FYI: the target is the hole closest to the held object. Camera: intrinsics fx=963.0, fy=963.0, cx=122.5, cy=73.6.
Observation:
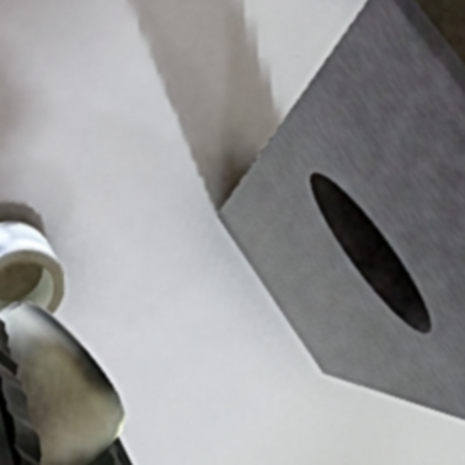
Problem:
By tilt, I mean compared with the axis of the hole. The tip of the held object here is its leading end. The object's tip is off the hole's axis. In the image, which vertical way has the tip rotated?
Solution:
Up
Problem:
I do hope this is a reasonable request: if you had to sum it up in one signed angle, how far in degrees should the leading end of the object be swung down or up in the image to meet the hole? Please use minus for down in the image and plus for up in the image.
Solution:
-9°
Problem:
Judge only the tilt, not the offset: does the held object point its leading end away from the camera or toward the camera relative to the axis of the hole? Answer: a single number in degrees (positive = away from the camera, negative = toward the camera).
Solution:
13
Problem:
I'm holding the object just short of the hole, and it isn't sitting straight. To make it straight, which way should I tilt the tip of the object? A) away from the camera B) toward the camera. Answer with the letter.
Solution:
B
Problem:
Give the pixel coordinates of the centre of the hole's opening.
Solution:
[367, 251]
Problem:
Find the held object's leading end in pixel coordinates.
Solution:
[78, 354]
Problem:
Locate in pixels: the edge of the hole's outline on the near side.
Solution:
[388, 242]
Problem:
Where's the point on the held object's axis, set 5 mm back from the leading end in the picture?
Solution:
[35, 394]
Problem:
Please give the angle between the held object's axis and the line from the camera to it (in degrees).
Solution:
81°
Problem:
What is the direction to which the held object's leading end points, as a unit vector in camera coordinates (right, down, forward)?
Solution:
[0.73, -0.58, 0.36]
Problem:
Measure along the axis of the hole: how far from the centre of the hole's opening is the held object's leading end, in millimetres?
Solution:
26.9 mm
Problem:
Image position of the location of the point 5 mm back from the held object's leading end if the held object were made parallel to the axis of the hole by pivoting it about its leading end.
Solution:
[30, 386]
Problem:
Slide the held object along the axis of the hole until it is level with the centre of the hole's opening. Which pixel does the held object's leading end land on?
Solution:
[326, 187]
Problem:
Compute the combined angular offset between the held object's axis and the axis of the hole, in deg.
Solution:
16°
